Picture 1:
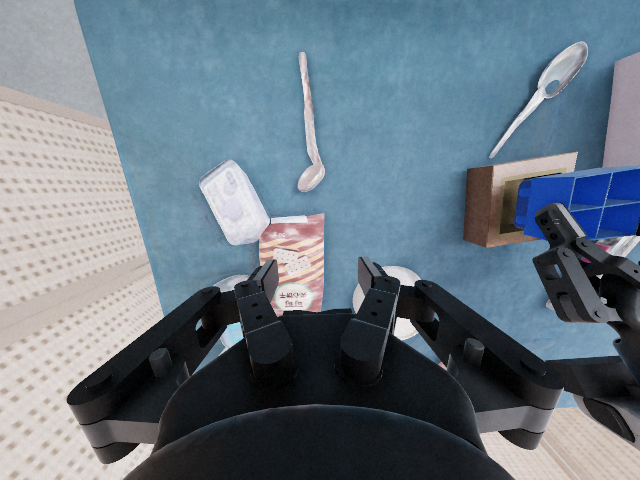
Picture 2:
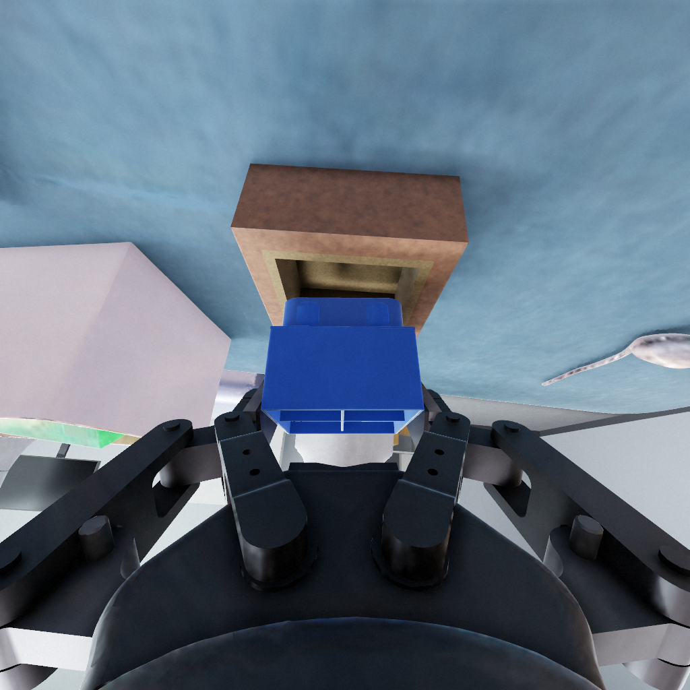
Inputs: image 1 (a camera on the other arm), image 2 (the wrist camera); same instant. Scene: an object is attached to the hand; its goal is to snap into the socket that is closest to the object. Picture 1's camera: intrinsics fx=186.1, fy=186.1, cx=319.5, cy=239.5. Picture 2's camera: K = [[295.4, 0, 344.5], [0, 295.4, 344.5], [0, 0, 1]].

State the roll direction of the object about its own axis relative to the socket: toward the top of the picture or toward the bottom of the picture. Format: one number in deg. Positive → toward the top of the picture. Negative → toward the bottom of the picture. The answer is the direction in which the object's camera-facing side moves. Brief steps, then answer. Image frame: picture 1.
Across its leading end, its midline runs from (538,225) to (546,176)
Matched to the socket, that would run from (538,225) to (546,176)
So it's rolled about 0°
=> 0
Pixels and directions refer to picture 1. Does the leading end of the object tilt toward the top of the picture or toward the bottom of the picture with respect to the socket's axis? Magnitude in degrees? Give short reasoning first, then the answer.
Leading end at (542,201)
50 mm back along its center line: (600,206)
If it were straight, that would be at (604,205)
The difference has a component of 1.2 px toward the bottom of the picture
At about 1.19 px/mm, that's 1.2 / 1.19 = 1.0 mm
Its back end leans asin(1.0 / 50) = 1° that way, so its leading end points toward the top of the picture
=> Up, 1 degree
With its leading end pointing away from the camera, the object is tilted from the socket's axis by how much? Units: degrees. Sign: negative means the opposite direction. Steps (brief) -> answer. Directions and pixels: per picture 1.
If it were straight, the object would be seen about 50° from end-on
It's seen about 46° from end-on
Its back end leans 50 - 46 = 4° nearer to the camera, so its leading end points further from the camera
=> 4
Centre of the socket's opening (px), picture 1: (529,204)
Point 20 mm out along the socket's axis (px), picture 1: (548,206)
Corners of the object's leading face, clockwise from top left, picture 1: (519,180), (574,172), (564,221), (512,228)
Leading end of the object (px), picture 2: (342,326)
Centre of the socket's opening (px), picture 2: (345,303)
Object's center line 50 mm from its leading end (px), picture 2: (342,416)
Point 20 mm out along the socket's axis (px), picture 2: (343,334)
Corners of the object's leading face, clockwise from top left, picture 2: (281,296), (404,297), (386,347), (297,347)
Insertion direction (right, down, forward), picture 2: [0.07, -0.91, 0.42]
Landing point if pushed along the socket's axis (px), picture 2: (344,306)
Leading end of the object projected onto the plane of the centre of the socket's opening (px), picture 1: (530,201)
